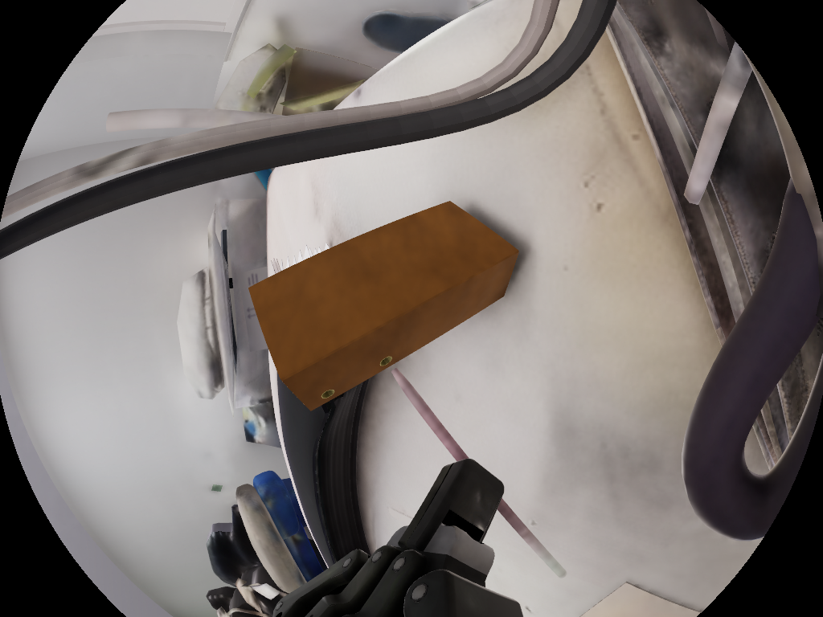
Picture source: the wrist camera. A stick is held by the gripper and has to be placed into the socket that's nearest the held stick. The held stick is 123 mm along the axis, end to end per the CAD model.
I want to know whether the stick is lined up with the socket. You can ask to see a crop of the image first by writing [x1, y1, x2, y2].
[340, 330, 440, 430]
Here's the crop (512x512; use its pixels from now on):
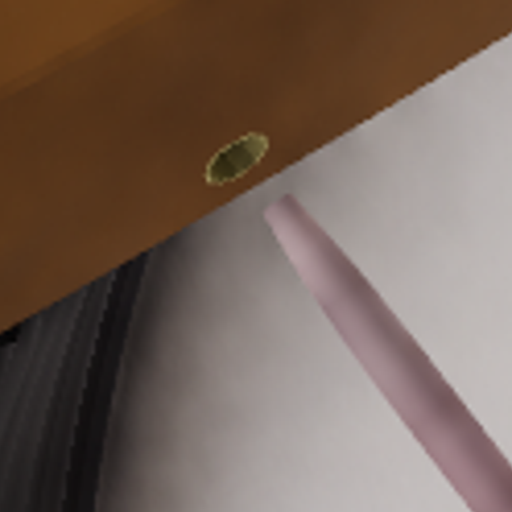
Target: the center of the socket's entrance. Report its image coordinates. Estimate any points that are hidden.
[236, 159]
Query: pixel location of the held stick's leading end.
[276, 203]
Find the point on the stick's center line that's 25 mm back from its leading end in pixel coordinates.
[481, 476]
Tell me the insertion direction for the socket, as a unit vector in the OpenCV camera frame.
[-0.56, -0.65, 0.51]
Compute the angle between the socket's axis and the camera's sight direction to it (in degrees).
64.3 degrees
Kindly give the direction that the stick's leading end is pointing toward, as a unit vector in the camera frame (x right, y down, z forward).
[-0.59, -0.76, 0.26]
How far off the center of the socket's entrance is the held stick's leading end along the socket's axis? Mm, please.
5.0 mm
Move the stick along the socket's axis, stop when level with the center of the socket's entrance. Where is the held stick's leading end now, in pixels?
[241, 153]
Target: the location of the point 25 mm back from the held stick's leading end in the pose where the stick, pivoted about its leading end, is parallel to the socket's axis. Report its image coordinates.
[477, 474]
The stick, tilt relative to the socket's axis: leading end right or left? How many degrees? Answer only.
Left, 0.3 degrees
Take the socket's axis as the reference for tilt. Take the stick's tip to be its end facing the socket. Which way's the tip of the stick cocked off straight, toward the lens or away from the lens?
Toward
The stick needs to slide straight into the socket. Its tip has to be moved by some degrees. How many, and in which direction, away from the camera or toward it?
16.2 degrees, away from the camera.
